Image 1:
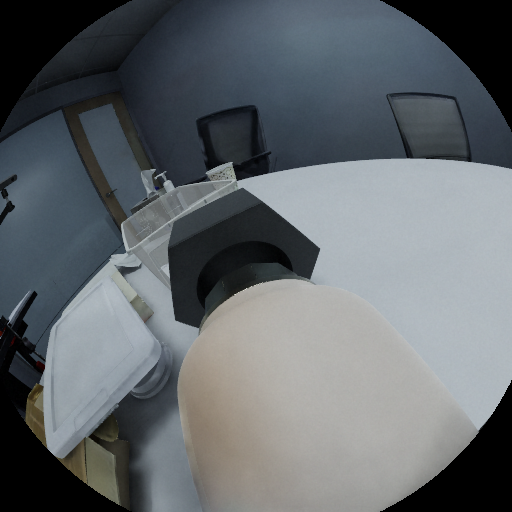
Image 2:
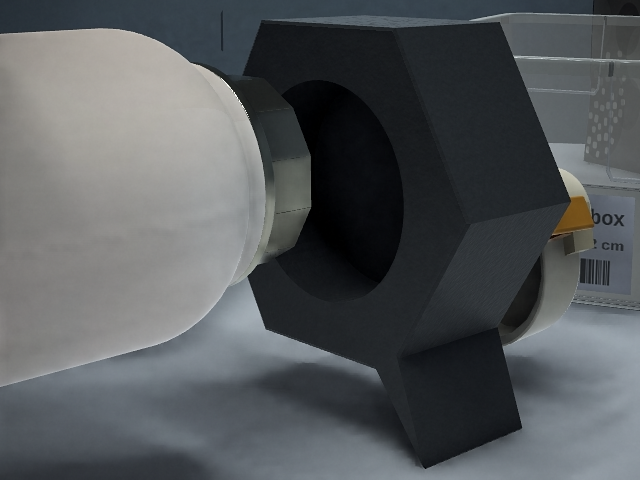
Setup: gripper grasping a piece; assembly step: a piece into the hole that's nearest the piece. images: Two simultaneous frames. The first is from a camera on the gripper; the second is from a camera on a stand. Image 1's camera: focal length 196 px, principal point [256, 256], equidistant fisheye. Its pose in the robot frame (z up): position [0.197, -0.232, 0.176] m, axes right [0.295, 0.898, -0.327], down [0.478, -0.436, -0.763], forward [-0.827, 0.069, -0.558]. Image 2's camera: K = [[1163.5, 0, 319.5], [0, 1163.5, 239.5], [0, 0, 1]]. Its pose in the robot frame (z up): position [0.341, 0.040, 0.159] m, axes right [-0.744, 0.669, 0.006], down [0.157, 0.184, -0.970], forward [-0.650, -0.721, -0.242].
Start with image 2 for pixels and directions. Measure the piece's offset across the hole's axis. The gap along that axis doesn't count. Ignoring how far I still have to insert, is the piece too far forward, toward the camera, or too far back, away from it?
It's too far forward.
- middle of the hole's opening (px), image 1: [247, 287]
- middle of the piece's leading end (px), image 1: [255, 305]
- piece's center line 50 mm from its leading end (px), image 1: [291, 382]
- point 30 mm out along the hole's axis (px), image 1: [260, 316]
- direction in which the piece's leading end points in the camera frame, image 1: [-0.30, -0.48, 0.82]
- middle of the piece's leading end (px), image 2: [249, 168]
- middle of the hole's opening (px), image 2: [323, 192]
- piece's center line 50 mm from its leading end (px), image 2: [110, 191]
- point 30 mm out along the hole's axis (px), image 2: [251, 205]
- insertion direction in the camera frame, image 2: [0.74, -0.16, 0.65]
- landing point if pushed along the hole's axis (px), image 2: [324, 157]
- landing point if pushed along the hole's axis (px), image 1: [242, 275]
